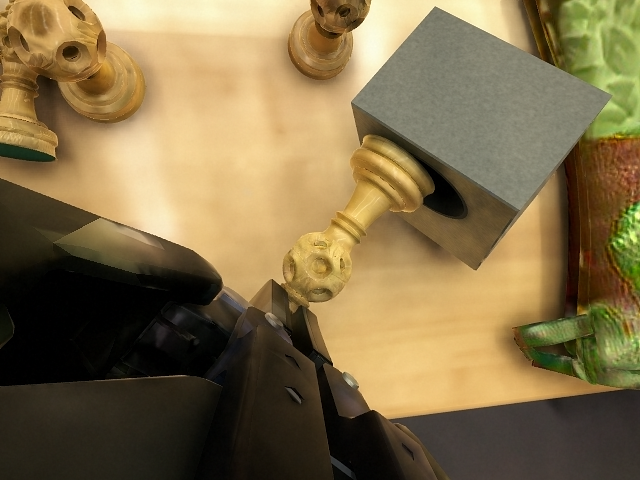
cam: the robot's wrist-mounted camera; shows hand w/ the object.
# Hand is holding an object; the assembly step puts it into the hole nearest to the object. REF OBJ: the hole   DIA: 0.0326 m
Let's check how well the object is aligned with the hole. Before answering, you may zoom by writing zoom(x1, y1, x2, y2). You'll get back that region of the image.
zoom(240, 30, 590, 380)
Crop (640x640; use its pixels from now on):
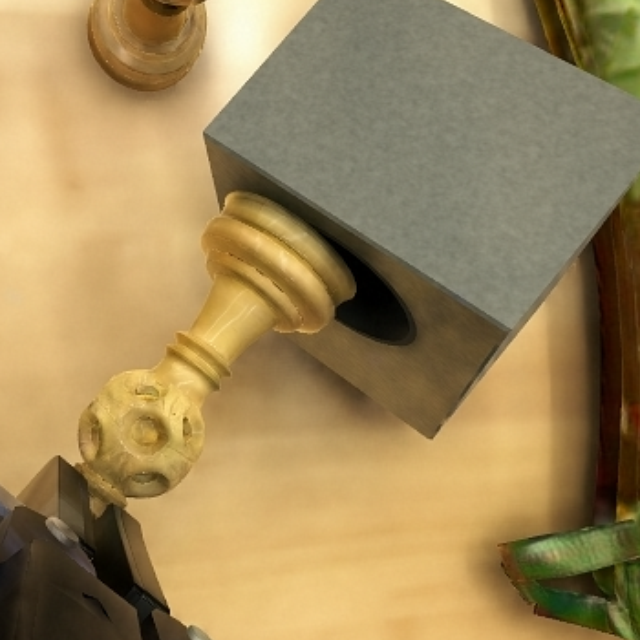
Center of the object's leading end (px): (288, 247)
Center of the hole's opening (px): (332, 281)
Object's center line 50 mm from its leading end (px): (112, 465)
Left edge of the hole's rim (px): (263, 224)
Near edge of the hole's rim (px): (357, 257)
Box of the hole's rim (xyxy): [261, 218, 409, 341]
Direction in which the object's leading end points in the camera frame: [0.63, -0.77, 0.10]
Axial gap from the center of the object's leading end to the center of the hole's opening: 0.9 mm
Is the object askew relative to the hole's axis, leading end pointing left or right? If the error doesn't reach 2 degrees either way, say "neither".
neither
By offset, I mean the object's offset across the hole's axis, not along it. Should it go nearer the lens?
No
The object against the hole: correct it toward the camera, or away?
away
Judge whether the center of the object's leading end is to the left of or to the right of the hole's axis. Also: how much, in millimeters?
Left, 10.0 mm
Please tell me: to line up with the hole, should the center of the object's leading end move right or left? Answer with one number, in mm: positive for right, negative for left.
+10.0
